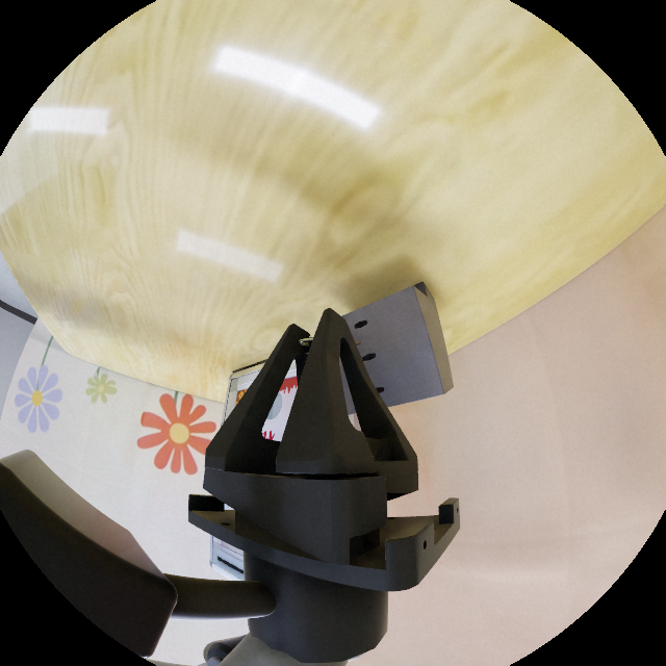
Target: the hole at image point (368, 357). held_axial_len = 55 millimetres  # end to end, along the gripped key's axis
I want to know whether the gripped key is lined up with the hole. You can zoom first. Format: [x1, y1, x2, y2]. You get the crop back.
[310, 290, 420, 400]
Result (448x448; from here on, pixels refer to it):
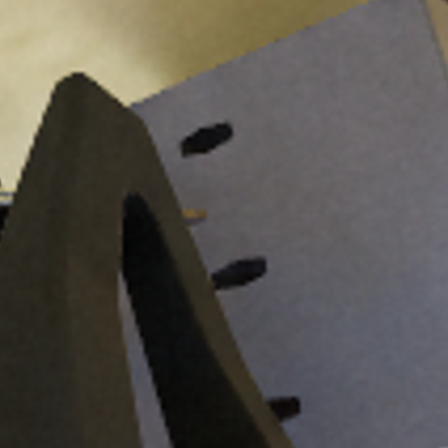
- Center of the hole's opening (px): (238, 273)
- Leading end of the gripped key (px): (202, 217)
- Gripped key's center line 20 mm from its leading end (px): (131, 218)
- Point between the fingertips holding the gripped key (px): (27, 128)
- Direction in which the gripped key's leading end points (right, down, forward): [0.57, 0.03, 0.82]
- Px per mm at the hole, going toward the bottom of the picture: 6.4
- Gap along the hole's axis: 7.6 mm
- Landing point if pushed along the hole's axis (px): (225, 220)

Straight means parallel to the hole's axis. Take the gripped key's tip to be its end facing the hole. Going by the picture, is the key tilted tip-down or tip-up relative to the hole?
tip-up

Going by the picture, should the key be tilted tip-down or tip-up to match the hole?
tip-down

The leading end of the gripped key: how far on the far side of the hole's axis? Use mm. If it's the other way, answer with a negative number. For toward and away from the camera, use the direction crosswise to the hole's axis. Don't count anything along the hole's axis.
3.0

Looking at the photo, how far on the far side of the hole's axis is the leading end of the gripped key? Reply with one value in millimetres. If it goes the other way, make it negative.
3.0

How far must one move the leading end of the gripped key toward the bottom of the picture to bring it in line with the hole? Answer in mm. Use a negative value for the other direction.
8.3
